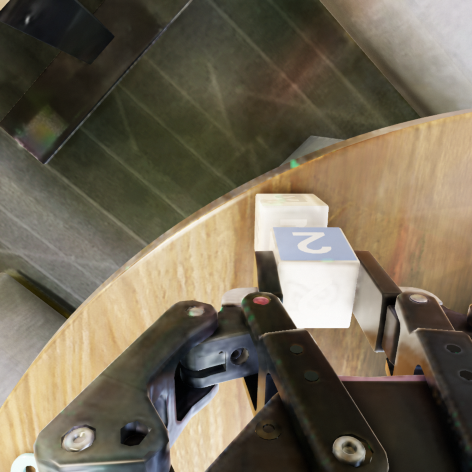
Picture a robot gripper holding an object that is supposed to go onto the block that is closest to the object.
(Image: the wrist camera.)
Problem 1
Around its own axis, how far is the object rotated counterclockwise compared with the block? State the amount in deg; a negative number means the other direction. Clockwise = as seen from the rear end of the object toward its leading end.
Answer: 0
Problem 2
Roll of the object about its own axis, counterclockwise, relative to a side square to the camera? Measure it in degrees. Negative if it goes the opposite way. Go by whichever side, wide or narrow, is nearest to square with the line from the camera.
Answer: -21
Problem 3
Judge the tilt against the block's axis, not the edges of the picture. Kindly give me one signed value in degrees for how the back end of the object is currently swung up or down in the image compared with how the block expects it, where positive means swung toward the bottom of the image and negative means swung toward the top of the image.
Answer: +11°
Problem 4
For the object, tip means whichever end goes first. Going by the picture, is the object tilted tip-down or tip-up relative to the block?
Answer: tip-up
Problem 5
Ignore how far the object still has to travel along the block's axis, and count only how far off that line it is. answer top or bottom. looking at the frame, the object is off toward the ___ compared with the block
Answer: bottom
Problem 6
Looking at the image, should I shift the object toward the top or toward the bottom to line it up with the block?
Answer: Shift it toward the top of the image.
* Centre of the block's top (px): [293, 237]
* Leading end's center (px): [302, 257]
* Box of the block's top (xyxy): [259, 204, 329, 269]
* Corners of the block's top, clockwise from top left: [261, 204], [329, 205], [324, 269], [259, 269]
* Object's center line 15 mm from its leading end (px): [308, 276]
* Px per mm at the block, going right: 2.2
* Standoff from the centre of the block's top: 8.7 mm
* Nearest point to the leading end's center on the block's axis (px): [297, 243]
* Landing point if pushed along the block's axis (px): [298, 251]
